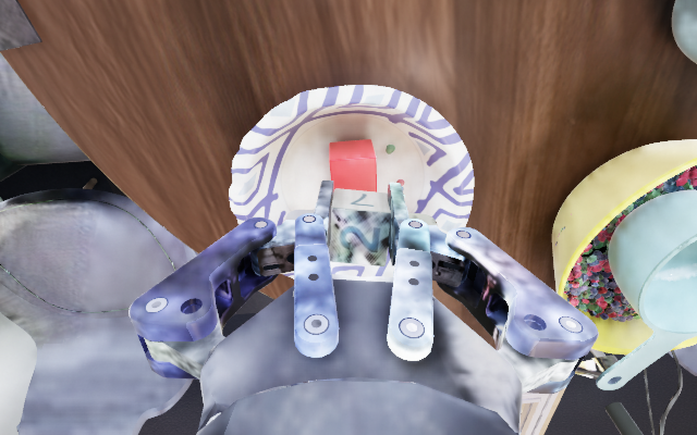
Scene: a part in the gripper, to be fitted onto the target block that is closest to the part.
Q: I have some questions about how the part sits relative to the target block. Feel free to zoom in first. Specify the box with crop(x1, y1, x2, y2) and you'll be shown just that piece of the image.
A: crop(260, 80, 450, 270)
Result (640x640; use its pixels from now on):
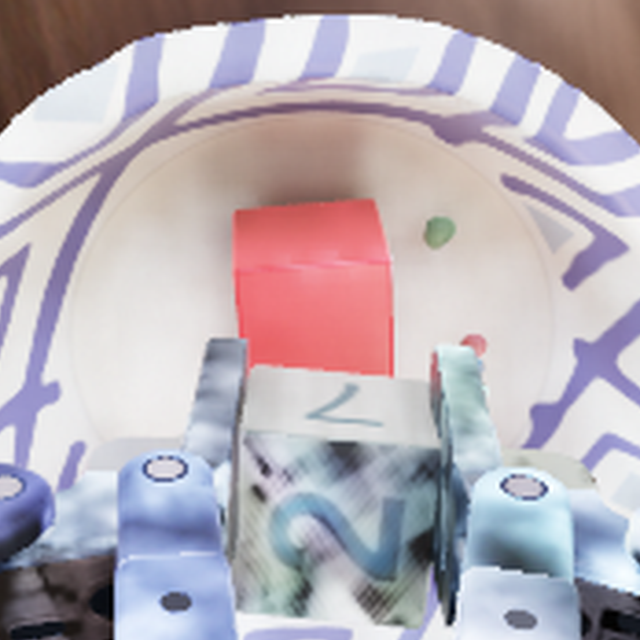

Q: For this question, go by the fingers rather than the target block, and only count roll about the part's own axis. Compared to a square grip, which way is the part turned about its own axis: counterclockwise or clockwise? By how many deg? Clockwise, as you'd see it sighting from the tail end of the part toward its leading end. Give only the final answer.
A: Clockwise, 2.5 degrees

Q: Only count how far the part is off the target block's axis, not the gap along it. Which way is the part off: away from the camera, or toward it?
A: toward

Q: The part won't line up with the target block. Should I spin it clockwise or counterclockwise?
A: Spin it 8.5° counterclockwise.

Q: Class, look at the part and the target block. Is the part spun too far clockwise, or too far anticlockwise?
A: clockwise

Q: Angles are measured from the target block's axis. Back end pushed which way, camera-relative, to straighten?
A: Away from the camera.

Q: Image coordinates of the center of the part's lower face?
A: (334, 455)

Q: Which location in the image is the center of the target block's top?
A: (320, 410)

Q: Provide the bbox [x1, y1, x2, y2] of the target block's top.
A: [231, 257, 397, 541]

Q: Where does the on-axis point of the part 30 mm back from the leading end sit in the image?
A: (332, 535)

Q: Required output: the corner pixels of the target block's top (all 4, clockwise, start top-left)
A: (231, 269), (393, 257), (397, 530), (258, 541)

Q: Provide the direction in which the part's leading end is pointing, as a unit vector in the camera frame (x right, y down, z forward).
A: [0.03, -0.39, 0.92]

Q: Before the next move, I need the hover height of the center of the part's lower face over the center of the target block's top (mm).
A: 23.1 mm

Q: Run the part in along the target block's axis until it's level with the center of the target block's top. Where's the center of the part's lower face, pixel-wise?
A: (324, 386)
